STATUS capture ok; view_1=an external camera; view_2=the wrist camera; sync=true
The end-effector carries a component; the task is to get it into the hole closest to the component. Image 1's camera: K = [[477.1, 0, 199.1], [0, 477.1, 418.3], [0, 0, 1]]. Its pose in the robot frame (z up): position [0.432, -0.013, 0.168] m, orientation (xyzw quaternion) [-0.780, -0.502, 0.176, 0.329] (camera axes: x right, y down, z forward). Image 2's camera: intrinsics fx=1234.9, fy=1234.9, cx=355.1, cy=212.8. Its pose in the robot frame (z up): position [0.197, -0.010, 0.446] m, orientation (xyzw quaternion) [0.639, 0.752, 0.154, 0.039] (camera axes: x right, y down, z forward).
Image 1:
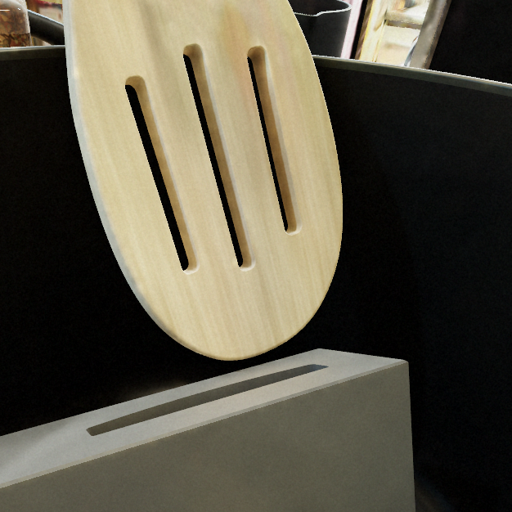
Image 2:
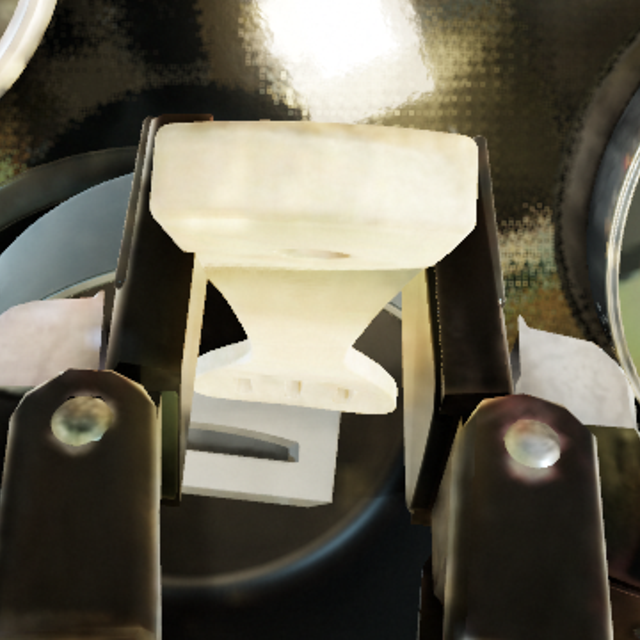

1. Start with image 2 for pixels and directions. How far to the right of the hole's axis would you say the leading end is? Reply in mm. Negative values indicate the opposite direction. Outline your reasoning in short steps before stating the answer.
Leading end at (291, 396), hole at (213, 438)
Gap along the axis ≈ 3.2 mm
Pushed straight in, it lands at (289, 397)
Its miss has a component of 75.4 px right
Scale that way ≈ 3.18 px/mm
Offset = 75.4 / 3.18 = 23.7 mm
Answer: 23.7

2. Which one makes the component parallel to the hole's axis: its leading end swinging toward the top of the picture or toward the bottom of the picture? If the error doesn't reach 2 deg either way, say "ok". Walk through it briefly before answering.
Leading end at (291, 396)
50 mm back along its center line: (293, 384)
If it were straight, that would be at (320, 375)
The difference has a component of 9.2 px toward the bottom of the picture
At about 3.65 px/mm, that's 9.2 / 3.65 = 2.5 mm
Its back end leans asin(2.5 / 50) = 3° that way, so its leading end points toward the top of the picture
Answer: down

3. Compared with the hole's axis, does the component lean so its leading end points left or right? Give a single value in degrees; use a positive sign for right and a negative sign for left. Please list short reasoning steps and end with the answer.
Leading end at (291, 396)
50 mm back along its center line: (293, 384)
If it were straight, that would be at (320, 375)
The difference has a component of 27.0 px left
At about 3.59 px/mm, that's 27.0 / 3.59 = 7.5 mm
Its back end leans asin(7.5 / 50) = 9° that way, so its leading end points right
Answer: 9

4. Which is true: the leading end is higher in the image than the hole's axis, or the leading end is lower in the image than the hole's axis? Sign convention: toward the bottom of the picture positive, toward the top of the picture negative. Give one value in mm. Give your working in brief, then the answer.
Leading end at (291, 396), hole at (213, 438)
Gap along the axis ≈ 3.2 mm
Pushed straight in, it lands at (289, 397)
Its miss has a component of 42.3 px toward the top of the picture
Scale that way ≈ 3.23 px/mm
Offset = 42.3 / 3.23 = 13.1 mm
Answer: -13.1
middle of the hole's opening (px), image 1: (212, 394)
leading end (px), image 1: (263, 350)
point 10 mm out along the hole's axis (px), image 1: (204, 349)
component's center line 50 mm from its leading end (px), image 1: (210, 132)
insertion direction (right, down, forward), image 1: [0.18, 0.94, 0.30]
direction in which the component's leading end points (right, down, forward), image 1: [0.28, 0.87, 0.40]
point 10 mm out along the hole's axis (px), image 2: (216, 435)
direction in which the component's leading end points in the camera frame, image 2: [-0.06, 0.21, 0.98]
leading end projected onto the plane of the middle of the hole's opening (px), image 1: (265, 362)

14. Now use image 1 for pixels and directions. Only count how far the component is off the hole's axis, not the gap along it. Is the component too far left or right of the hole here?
right
